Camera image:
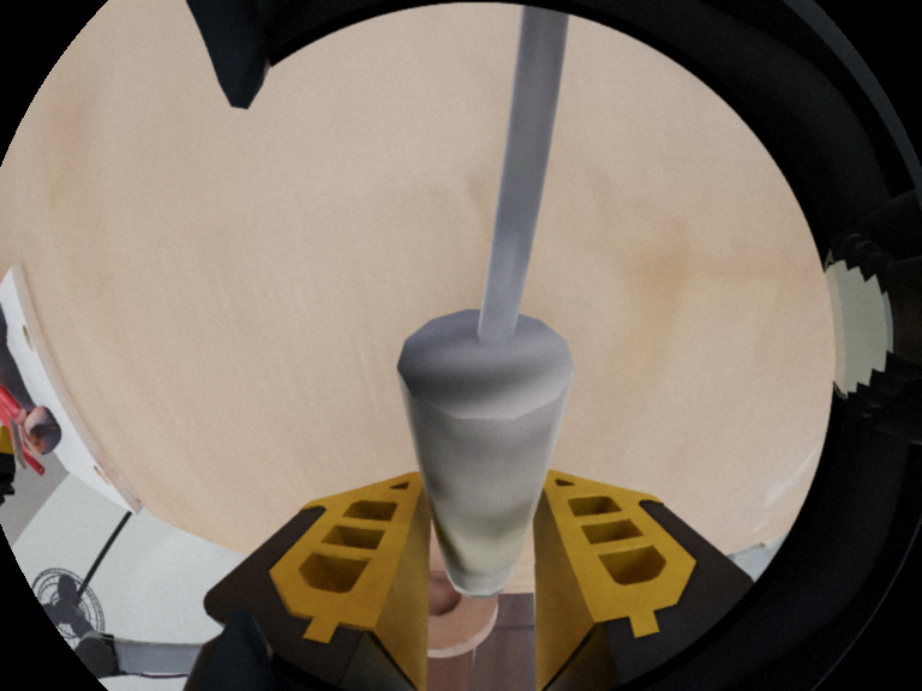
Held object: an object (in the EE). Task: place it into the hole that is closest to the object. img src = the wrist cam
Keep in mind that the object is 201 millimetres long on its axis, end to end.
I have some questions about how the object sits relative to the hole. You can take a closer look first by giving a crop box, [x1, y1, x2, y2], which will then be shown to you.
[330, 310, 700, 680]
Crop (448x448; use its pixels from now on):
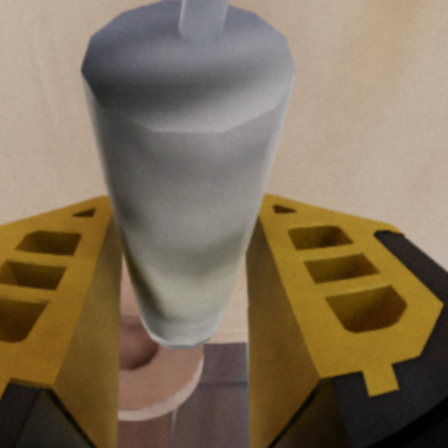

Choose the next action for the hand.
Tilt the object's rear end 10 deg away from the camera, pivoting on its leading end. Shift the object 22.3 mm left and 8.7 mm away from the camera. Then guide it straight in.
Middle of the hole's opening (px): (126, 341)
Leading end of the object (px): (181, 314)
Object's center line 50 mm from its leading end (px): (187, 261)
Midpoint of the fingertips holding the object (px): (184, 208)
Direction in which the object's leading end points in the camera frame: [0.02, 0.80, 0.60]
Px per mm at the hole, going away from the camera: 2.0
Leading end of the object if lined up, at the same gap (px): (113, 305)
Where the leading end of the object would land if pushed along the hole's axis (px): (183, 349)
